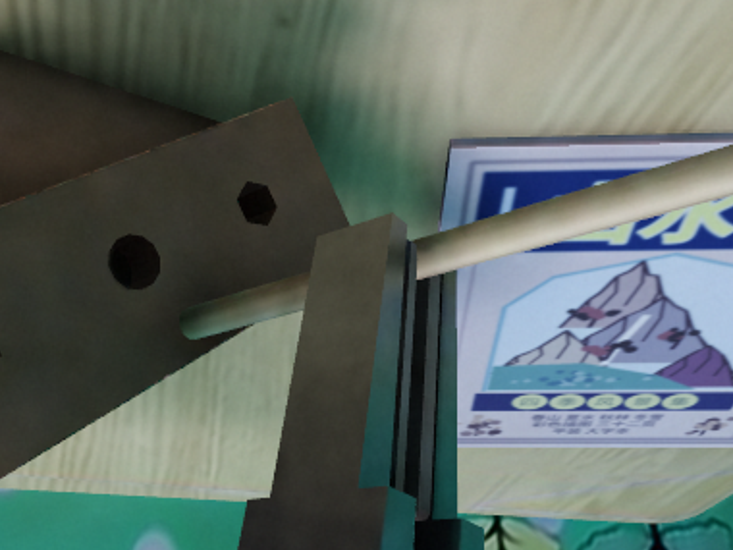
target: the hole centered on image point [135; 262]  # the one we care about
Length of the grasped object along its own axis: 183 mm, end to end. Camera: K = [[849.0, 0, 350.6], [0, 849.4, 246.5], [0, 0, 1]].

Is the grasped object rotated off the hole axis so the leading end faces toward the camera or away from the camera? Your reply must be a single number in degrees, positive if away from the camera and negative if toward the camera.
-13

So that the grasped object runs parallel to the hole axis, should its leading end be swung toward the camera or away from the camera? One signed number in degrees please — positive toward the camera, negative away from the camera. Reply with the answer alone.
-13

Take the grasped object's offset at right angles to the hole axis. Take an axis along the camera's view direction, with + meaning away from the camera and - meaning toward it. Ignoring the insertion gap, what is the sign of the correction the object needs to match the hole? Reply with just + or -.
-
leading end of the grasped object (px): (188, 324)
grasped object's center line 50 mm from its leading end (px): (398, 264)
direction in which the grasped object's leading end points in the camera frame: [-0.79, 0.25, 0.56]
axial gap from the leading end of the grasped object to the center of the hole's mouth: 4 mm
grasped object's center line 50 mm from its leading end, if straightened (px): (355, 280)
